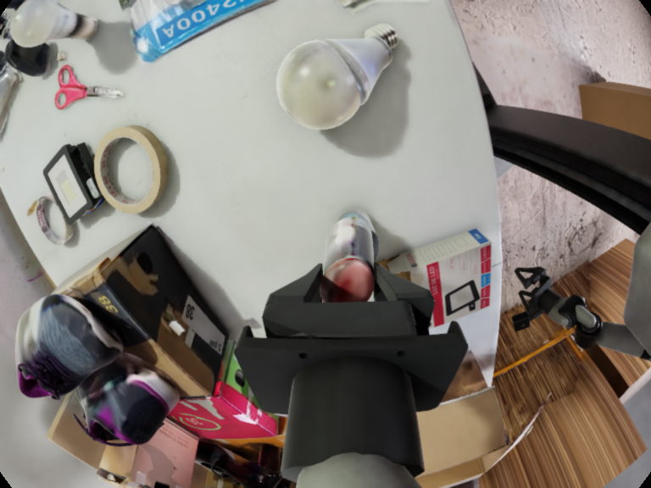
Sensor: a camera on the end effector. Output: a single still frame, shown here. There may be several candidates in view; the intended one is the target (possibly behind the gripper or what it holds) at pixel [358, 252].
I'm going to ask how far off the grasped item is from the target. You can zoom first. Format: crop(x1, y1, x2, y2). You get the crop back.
crop(270, 190, 410, 330)
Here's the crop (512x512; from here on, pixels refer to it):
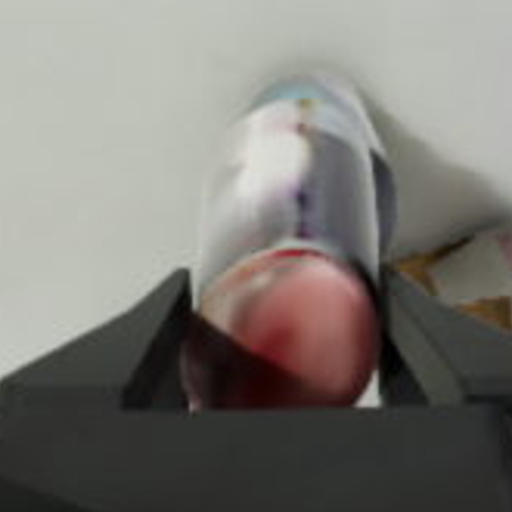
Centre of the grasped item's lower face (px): (286, 192)
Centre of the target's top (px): (321, 227)
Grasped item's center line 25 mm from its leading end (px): (287, 244)
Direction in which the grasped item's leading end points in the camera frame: [0.07, -0.46, 0.88]
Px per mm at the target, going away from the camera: 3.4
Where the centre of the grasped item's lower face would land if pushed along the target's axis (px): (285, 186)
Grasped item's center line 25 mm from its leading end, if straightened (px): (298, 246)

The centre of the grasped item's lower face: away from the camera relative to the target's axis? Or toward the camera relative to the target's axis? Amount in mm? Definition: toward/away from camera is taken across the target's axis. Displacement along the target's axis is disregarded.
Toward, 14 mm

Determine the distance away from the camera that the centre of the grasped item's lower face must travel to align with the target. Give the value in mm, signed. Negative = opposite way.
14

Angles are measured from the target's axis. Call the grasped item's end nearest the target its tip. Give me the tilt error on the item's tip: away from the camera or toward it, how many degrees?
Away from the camera, 3°

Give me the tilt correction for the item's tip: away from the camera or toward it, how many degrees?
Toward the camera, 3°

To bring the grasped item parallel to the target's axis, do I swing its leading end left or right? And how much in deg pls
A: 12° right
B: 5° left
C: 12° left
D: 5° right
B

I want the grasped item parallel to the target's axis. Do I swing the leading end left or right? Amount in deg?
Left, 5°
